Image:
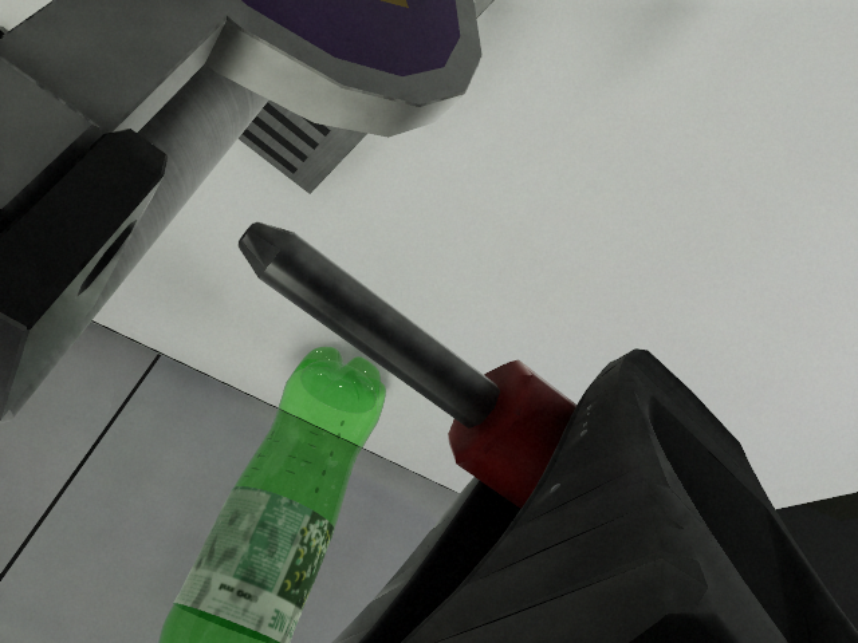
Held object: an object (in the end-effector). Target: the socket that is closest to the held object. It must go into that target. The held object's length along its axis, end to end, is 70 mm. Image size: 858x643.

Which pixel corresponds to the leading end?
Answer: (245, 232)
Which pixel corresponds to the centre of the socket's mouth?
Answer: (104, 255)
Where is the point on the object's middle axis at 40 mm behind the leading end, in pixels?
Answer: (518, 432)
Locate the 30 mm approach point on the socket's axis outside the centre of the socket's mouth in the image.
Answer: (344, 405)
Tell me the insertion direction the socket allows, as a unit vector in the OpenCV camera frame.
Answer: [-0.75, -0.55, -0.37]
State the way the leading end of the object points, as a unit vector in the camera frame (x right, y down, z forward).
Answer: [-0.77, -0.58, -0.26]
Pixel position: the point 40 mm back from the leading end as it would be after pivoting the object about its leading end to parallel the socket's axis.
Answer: (505, 416)
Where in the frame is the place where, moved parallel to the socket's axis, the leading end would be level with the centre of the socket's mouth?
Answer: (164, 175)
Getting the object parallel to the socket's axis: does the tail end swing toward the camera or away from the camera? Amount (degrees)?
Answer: Away, 7 degrees
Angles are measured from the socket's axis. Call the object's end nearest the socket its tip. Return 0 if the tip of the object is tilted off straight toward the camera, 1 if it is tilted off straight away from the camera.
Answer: 1
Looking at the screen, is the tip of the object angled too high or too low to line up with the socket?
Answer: Too high
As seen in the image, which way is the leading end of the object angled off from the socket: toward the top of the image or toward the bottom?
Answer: top
